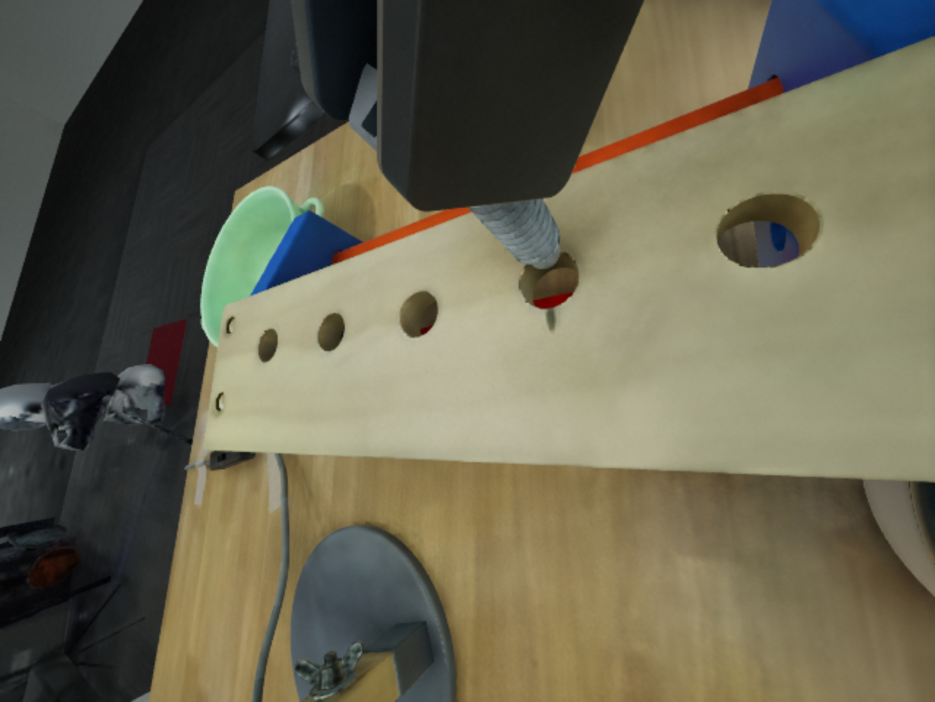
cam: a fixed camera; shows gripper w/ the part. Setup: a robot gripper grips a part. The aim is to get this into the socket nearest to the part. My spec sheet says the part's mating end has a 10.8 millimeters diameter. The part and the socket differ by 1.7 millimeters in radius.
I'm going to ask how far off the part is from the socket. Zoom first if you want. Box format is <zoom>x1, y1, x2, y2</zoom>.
<zoom>480, 160, 680, 360</zoom>
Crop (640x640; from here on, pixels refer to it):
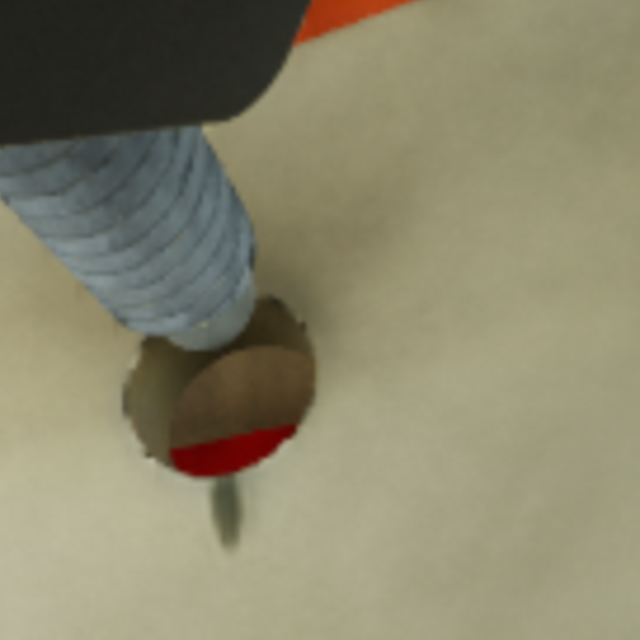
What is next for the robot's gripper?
Shift the part 5 mm toward the bottom of the picture. Then slide it straight in.
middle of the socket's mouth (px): [216, 384]
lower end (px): [209, 306]
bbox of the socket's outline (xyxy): [127, 294, 313, 475]
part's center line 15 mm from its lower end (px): [140, 213]
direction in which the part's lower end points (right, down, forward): [0.49, 0.14, 0.86]
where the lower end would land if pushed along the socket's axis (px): [216, 317]
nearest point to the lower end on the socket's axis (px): [209, 375]
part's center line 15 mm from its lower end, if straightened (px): [138, 207]
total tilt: 1.8°
